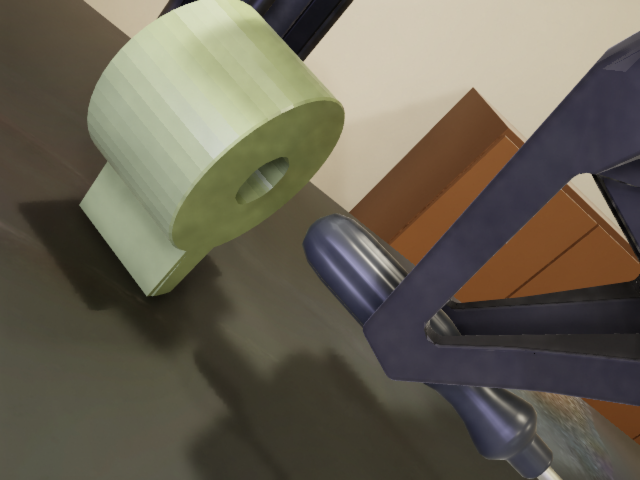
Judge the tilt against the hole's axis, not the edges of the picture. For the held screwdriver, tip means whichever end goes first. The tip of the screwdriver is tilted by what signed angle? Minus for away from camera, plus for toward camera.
+4°

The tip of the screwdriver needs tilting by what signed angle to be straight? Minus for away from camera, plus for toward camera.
-4°

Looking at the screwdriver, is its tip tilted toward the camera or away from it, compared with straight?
toward

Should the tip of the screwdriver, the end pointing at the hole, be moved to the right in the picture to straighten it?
Yes

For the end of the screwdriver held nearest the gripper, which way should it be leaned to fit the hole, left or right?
left

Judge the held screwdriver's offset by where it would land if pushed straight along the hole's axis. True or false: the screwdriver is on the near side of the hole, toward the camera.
True

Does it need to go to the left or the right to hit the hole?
left

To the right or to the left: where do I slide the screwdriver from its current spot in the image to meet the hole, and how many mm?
To the left, 3.1 mm

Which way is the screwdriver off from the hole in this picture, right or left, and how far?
Right, 3.1 mm
